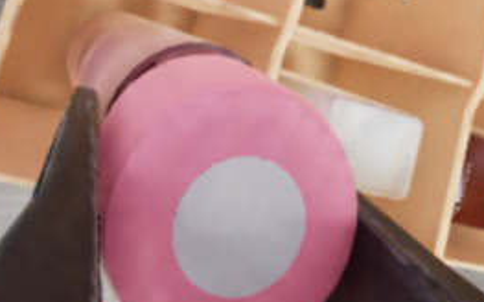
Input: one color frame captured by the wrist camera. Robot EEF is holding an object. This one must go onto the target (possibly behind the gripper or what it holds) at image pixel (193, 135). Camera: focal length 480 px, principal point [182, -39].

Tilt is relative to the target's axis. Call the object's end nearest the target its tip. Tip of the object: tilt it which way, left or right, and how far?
4.5° to the left

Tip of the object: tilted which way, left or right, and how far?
4.5° to the right

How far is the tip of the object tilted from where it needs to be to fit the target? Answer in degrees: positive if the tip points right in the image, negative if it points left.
+4.5°

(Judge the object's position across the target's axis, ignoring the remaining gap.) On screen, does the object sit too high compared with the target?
No

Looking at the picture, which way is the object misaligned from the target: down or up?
Down

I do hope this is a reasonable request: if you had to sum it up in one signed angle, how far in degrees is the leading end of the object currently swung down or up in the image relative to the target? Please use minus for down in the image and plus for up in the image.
+1.9°

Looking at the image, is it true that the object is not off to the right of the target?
Yes

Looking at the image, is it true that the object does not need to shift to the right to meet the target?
No

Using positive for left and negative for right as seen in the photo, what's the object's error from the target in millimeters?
+1.0 mm
